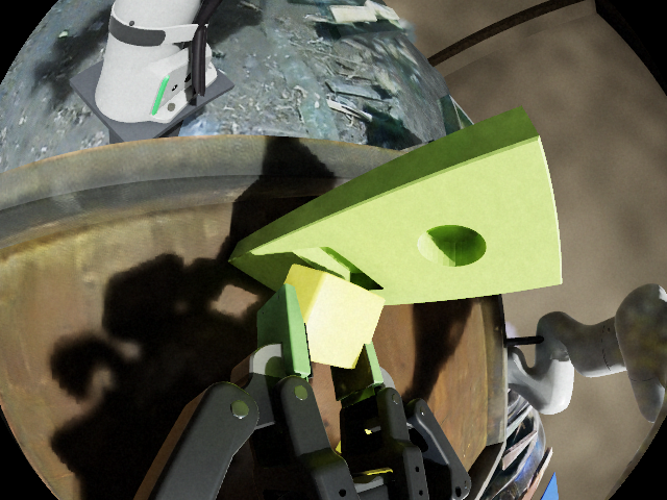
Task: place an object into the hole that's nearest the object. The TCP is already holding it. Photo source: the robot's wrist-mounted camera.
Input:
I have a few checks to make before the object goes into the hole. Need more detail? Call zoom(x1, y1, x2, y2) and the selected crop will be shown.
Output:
zoom(280, 210, 470, 400)
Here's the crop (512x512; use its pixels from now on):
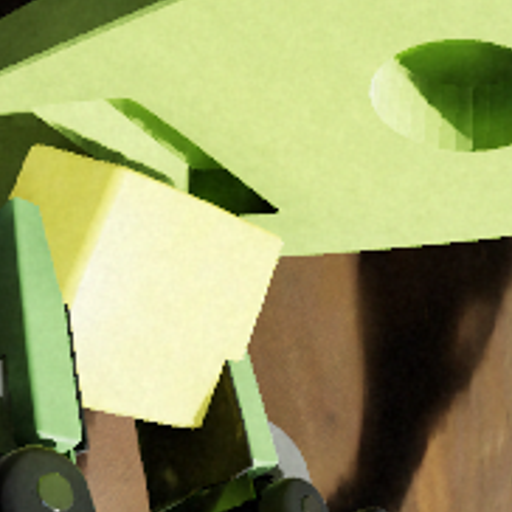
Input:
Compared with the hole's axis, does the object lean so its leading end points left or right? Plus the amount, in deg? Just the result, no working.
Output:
right, 1 degree
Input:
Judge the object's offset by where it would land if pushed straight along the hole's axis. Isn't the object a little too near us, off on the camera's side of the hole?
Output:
Yes
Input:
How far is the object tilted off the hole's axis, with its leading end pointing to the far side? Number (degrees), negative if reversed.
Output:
-17
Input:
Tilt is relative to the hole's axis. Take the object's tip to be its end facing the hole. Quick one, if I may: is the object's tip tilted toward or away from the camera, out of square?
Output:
Toward
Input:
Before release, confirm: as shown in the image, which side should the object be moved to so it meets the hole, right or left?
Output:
Left
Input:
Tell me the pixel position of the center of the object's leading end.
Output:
(161, 190)
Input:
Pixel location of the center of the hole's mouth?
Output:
(157, 163)
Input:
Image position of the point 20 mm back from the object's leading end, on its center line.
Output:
(118, 312)
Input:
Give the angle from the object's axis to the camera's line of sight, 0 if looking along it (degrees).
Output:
84 degrees
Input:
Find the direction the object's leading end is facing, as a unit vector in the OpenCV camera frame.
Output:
[0.33, -0.92, 0.21]
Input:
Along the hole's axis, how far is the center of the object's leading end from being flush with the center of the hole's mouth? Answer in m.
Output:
0.005 m
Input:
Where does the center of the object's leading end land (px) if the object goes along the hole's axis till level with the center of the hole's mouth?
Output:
(171, 161)
